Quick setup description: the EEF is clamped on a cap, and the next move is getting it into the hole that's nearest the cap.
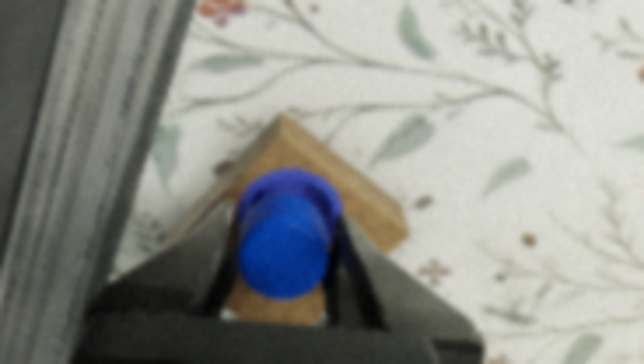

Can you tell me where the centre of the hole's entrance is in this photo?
(290, 215)

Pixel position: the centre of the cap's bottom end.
(283, 233)

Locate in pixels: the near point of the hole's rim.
(292, 178)

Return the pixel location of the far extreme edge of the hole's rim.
(289, 251)

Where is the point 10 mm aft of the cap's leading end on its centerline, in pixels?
(282, 249)

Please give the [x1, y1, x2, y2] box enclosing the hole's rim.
[248, 178, 333, 251]

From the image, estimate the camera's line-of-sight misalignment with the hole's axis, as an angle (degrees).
34.8 deg

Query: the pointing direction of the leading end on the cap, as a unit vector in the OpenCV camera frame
[-0.02, -0.20, 0.98]

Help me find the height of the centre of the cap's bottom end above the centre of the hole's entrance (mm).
11.5 mm

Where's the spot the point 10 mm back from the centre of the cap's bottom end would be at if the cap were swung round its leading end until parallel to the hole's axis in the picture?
(282, 252)

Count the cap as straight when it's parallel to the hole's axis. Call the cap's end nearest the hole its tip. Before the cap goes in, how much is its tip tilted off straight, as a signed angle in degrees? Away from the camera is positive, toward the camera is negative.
+6.4°
